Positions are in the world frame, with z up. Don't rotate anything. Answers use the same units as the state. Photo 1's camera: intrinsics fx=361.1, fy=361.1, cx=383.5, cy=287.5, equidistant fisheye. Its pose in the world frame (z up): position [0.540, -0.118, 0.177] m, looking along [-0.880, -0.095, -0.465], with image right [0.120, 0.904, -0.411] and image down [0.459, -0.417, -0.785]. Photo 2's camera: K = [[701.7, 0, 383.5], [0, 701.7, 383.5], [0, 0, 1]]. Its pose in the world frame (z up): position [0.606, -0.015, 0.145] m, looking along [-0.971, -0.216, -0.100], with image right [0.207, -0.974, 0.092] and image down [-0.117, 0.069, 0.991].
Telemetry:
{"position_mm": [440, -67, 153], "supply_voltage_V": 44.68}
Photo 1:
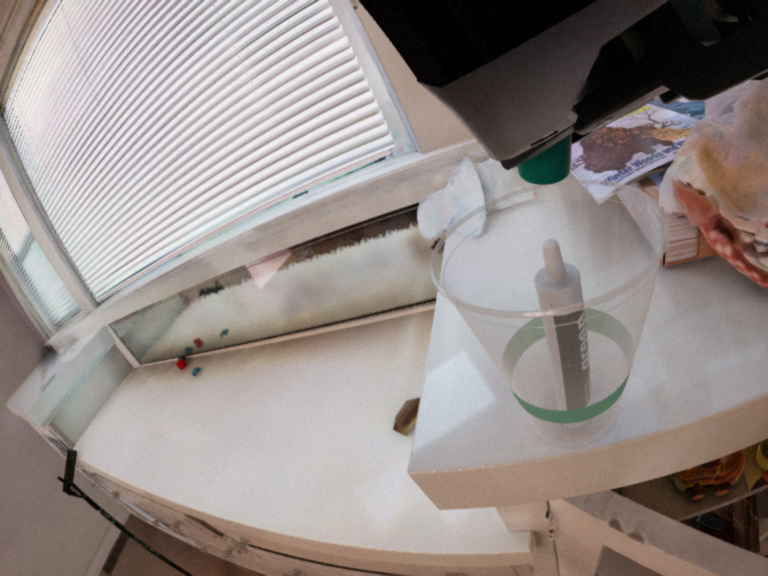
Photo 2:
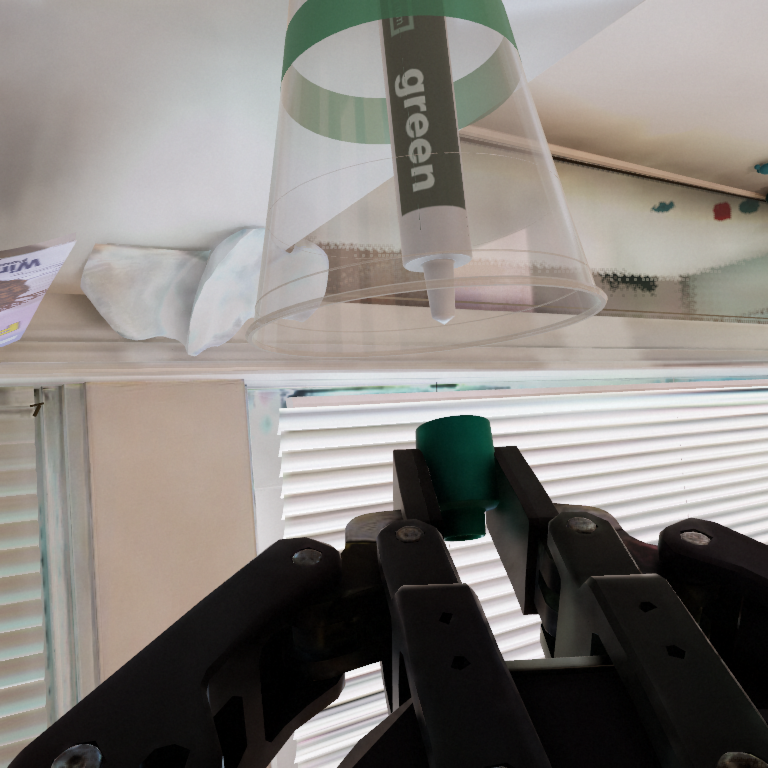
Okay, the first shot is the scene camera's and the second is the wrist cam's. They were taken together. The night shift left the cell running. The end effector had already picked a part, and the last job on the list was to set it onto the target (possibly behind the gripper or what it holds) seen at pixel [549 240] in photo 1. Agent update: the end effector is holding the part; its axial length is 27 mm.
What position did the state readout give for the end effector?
[440, -67, 153]
